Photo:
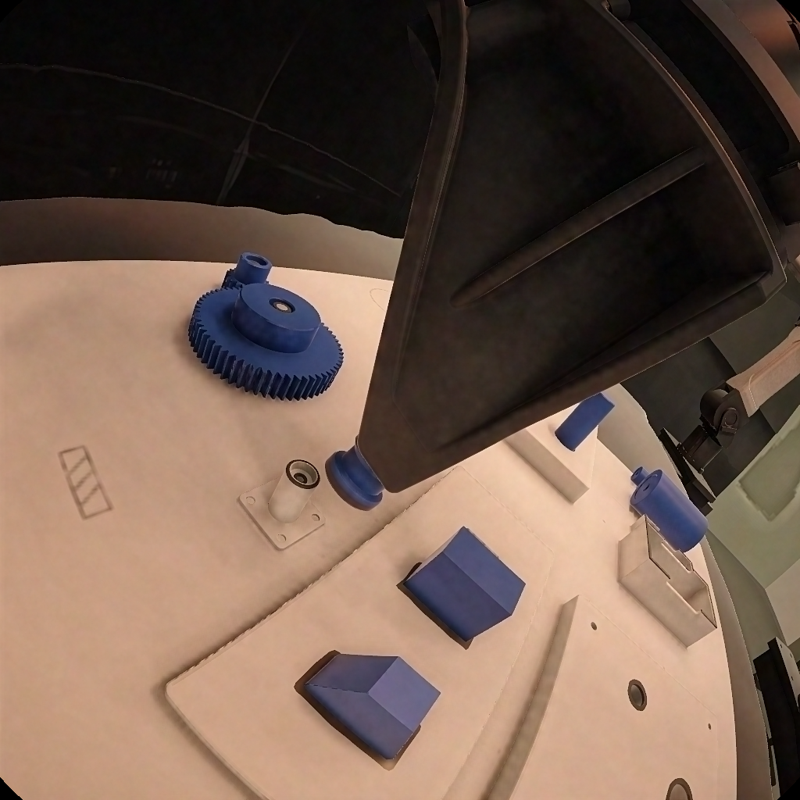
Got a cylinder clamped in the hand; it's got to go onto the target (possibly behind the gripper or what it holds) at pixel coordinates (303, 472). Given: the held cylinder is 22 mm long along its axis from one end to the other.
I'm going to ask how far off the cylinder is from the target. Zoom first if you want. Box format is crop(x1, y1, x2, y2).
crop(250, 440, 410, 600)
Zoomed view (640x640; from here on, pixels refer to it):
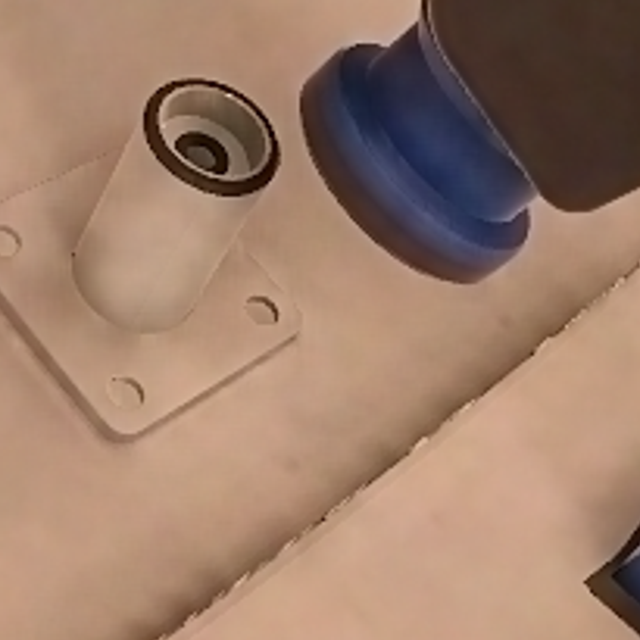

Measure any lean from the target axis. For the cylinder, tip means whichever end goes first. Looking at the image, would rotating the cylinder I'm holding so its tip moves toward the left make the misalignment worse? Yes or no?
Yes

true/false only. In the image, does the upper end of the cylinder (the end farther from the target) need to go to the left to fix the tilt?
true
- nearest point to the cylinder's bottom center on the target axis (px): (247, 72)
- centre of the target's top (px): (215, 131)

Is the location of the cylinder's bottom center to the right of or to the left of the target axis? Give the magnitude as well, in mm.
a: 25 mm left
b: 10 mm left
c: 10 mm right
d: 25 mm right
c

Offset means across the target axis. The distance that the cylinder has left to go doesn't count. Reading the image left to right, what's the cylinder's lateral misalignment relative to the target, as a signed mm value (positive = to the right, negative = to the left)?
+10 mm
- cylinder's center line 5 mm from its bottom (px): (458, 124)
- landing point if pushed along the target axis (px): (357, 235)

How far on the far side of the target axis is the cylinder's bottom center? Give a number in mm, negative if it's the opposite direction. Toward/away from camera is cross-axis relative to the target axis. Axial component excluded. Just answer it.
-1

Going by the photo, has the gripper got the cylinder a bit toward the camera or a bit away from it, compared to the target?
A bit toward the camera, 1 mm.
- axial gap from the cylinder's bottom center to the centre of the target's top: 5 mm

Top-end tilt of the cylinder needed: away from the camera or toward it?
The top end needs tilting 15° toward the camera.
